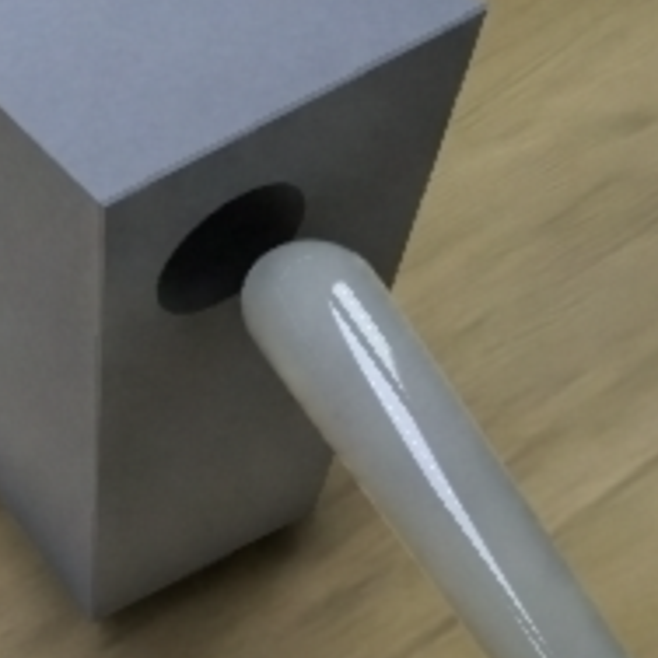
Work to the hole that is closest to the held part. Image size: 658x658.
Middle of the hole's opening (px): [230, 251]
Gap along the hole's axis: 2.5 mm
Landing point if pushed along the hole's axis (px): [262, 242]
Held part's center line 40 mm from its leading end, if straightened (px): [577, 517]

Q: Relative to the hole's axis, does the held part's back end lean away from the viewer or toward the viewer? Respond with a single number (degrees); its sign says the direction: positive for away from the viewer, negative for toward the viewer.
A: -4

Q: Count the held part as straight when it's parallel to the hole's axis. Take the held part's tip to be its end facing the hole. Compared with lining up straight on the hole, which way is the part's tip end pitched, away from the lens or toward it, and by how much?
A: Away from the lens, 4°

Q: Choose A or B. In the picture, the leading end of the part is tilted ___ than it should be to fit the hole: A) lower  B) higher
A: B

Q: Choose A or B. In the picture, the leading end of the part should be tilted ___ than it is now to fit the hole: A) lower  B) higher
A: A

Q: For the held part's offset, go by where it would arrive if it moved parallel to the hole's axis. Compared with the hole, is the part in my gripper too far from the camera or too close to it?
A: It's too far from the camera.

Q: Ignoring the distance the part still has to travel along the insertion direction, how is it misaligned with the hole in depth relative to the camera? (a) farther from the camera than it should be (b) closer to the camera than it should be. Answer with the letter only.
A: a

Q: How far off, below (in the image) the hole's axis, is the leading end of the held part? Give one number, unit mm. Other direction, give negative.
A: -3.0

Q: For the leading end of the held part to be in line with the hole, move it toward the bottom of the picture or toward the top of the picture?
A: Down
